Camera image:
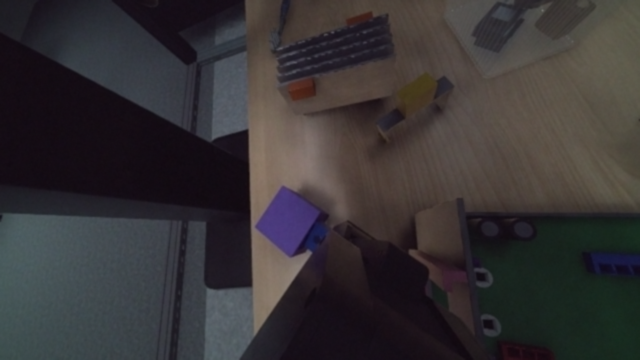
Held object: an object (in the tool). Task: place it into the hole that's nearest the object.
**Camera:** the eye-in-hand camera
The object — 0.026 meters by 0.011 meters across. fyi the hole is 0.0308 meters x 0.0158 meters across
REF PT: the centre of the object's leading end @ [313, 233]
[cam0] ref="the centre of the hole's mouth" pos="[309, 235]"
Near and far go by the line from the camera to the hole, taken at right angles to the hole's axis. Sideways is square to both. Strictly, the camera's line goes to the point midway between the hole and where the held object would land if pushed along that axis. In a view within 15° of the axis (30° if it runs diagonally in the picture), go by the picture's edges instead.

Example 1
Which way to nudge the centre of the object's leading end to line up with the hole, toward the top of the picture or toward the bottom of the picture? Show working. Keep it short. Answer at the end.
Leading end at [313, 233], hole at [309, 235]
Gap along the axis ≈ 2.0 mm
Pushed straight in, it lands at [312, 231]
Its miss has a component of 4.0 px toward the top of the picture
Scale that way ≈ 1.09 px/mm
Offset = 4.0 / 1.09 = 3.7 mm
Final answer: Down
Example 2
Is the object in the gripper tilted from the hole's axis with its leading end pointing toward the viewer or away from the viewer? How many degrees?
14° away
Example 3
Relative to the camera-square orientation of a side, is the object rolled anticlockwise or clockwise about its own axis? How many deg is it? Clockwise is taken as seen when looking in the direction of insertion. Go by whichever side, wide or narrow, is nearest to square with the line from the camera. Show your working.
Across its leading end, its midline runs from [307, 244] to [319, 221]
Square to the camera, that would run from [304, 244] to [322, 222]
So it's rolled about 26° anticlockwise
Final answer: 26° anticlockwise
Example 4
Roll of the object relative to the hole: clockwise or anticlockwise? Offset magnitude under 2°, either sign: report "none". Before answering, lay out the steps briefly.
Across its leading end, its midline runs from [307, 244] to [319, 221]
Matched to the hole, that would run from [306, 244] to [321, 221]
So it's rolled about 14° anticlockwise
Final answer: Anticlockwise
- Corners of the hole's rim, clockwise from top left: [316, 220], [320, 221], [303, 248], [297, 249]
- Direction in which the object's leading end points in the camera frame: [-0.69, -0.44, 0.57]
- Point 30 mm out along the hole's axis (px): [335, 255]
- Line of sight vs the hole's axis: 76°
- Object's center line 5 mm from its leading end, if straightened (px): [317, 236]
